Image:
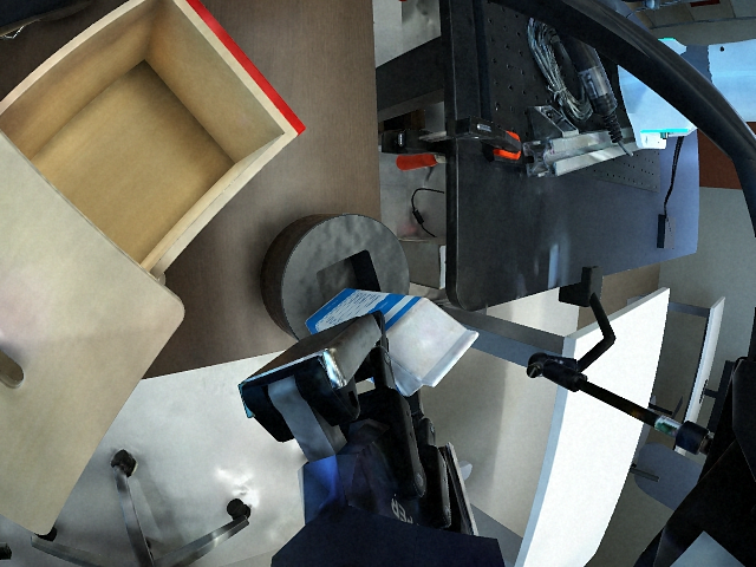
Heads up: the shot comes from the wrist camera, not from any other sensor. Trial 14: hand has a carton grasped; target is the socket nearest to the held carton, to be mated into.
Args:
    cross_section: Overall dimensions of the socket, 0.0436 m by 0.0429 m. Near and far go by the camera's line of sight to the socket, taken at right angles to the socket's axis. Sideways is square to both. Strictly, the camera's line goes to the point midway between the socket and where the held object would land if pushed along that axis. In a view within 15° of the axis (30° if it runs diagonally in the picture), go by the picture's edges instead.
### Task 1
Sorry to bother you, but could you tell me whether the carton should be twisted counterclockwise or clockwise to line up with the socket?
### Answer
Clockwise

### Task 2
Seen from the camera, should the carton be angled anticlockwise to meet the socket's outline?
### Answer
No

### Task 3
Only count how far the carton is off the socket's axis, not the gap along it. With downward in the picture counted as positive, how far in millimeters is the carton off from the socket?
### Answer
+27.1 mm

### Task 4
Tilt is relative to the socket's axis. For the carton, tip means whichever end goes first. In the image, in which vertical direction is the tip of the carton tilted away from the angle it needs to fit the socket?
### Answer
Down
